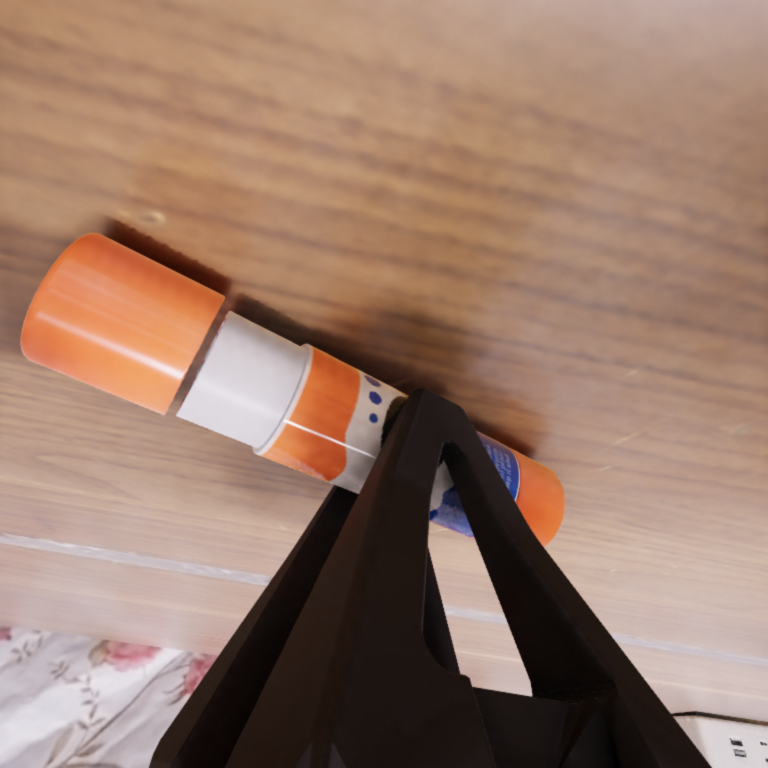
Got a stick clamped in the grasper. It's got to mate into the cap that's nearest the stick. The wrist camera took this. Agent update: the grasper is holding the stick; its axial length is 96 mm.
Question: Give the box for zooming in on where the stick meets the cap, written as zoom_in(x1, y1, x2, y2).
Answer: zoom_in(90, 130, 520, 560)
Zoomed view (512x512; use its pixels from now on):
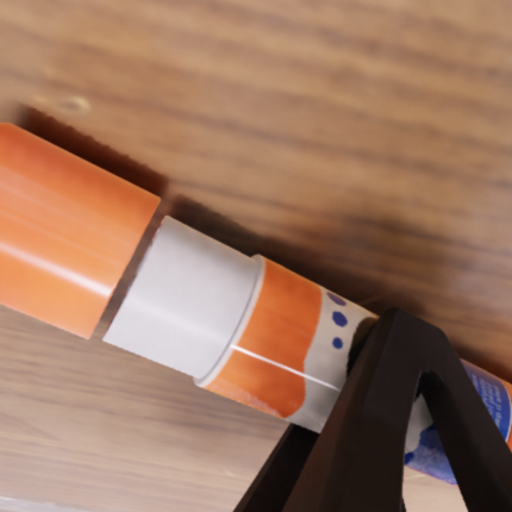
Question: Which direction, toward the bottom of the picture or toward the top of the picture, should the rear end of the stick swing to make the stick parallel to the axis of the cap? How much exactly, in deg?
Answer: 0°
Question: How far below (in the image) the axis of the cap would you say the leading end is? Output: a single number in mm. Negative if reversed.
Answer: +0.7
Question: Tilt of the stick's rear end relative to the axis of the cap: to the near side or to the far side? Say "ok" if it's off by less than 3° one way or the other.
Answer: ok
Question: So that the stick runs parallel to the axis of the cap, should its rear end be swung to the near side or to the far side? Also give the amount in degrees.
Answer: 0°
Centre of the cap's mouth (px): (125, 267)
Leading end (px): (134, 276)
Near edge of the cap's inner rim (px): (125, 267)
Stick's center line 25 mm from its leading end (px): (261, 333)
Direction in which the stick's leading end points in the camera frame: [-0.82, -0.42, -0.38]
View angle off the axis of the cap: 90°
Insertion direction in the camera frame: [-0.82, -0.42, -0.38]
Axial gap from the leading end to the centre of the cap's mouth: 1.9 mm
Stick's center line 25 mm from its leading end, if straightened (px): (261, 333)
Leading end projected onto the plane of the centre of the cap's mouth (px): (123, 271)
